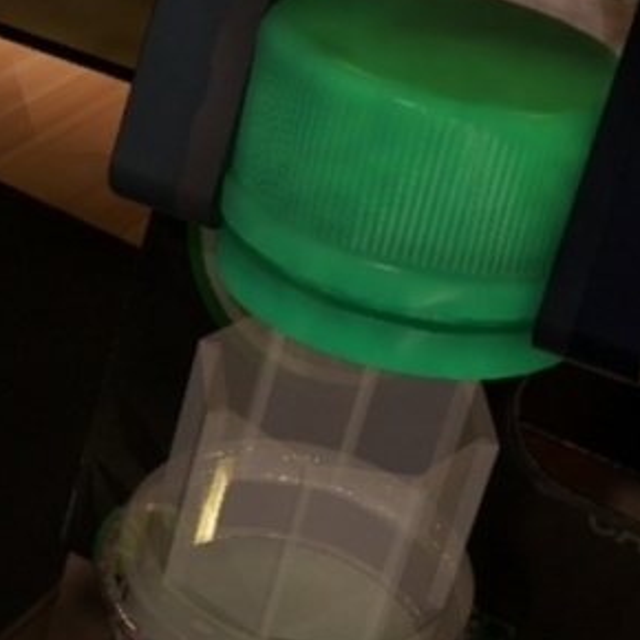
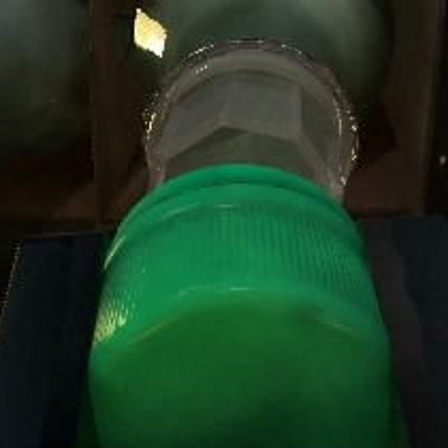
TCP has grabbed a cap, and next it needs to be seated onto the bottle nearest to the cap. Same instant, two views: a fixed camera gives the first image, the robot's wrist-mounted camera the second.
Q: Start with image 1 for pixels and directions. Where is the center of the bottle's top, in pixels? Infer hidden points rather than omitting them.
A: (349, 393)

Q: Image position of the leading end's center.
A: (402, 291)

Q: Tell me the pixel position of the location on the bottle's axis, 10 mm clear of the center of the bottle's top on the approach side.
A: (387, 269)

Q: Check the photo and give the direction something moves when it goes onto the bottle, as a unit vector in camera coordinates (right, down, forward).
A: [-0.31, 0.83, 0.47]

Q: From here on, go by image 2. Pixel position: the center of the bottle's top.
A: (241, 207)

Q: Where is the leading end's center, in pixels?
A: (236, 275)

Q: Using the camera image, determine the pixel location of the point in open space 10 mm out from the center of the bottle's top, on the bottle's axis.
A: (234, 257)

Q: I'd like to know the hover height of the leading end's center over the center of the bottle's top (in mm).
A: 6.4 mm

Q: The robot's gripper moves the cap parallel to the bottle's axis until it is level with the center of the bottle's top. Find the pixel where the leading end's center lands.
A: (240, 242)

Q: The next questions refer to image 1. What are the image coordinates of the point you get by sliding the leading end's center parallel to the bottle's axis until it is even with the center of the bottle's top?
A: (378, 368)

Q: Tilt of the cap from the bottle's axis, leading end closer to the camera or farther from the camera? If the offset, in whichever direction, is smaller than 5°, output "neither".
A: Closer

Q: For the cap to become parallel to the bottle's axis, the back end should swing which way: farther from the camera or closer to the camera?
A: Closer

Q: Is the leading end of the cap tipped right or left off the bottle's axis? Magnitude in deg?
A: Right, 4°

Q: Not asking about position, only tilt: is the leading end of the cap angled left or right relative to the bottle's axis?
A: Right

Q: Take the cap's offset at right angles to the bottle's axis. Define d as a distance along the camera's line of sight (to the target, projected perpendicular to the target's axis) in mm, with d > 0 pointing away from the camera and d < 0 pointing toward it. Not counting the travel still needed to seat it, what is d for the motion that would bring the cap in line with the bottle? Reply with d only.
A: -4.0

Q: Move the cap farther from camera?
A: No

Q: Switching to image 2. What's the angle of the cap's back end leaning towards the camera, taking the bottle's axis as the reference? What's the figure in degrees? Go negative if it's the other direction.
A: -4

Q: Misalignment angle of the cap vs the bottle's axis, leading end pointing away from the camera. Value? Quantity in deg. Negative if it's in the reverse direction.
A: -4
